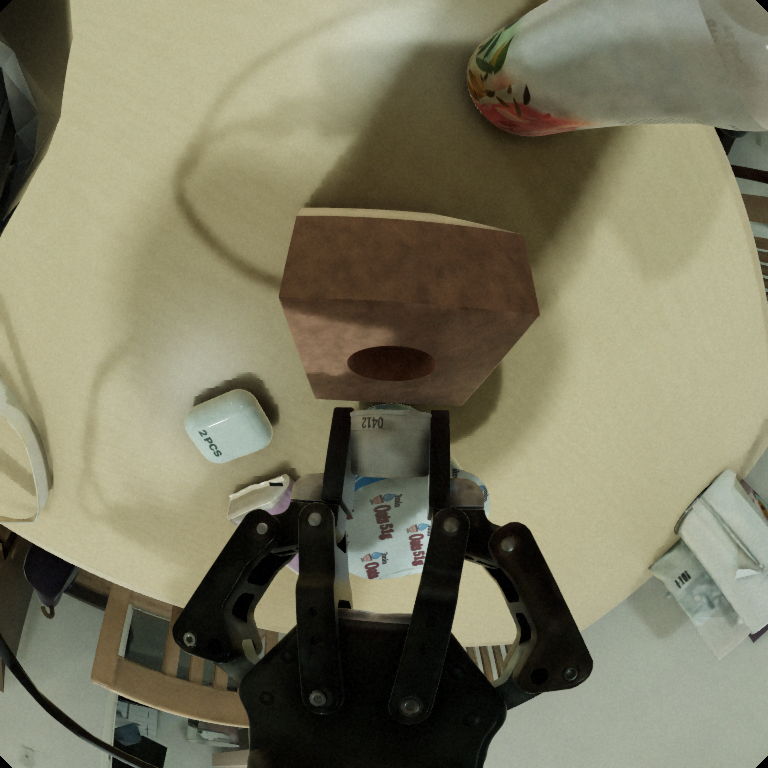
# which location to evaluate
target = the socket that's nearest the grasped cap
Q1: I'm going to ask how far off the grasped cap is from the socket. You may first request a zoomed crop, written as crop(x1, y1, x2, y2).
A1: crop(280, 270, 480, 470)
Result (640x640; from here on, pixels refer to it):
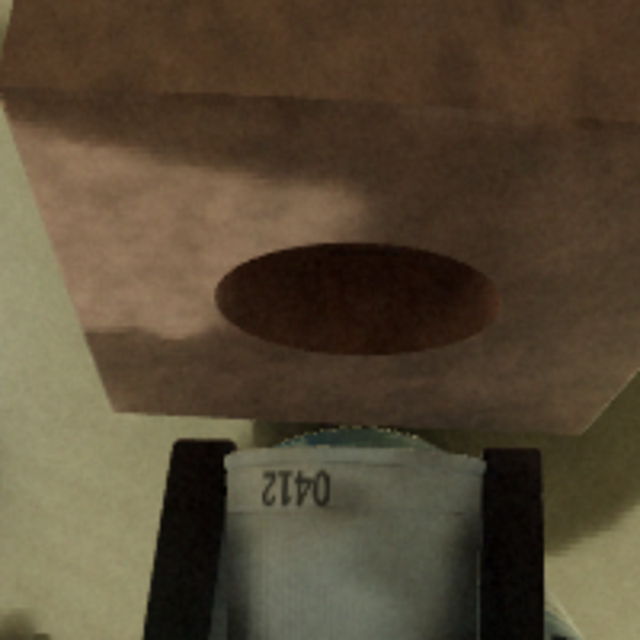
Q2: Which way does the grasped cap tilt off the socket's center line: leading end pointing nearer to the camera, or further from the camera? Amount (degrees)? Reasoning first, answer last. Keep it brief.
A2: If it were straight, the grasped cap would be seen about 75° from end-on
It's seen about 84° from end-on
Its rear end leans 84 - 75 = 9° further from the camera, so its leading end points nearer to the camera
So: nearer, 9°
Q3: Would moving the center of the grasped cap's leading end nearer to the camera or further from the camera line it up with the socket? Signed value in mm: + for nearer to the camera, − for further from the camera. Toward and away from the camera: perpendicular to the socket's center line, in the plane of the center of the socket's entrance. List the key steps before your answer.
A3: Leading end at (358, 462), socket at (358, 305)
Gap along the axis ≈ 15.8 mm
Pushed straight in, it lands at (361, 339)
Its miss has a component of 33.7 px further from the camera
Scale that way ≈ 3.14 px/mm
Offset = 33.7 / 3.14 = 10.7 mm
So: 10.7
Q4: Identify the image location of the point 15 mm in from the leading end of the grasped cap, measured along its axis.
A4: (354, 588)
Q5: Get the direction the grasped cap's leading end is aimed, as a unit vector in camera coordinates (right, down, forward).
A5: [0.03, -0.98, 0.19]
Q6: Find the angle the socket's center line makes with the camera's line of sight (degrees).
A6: 67°
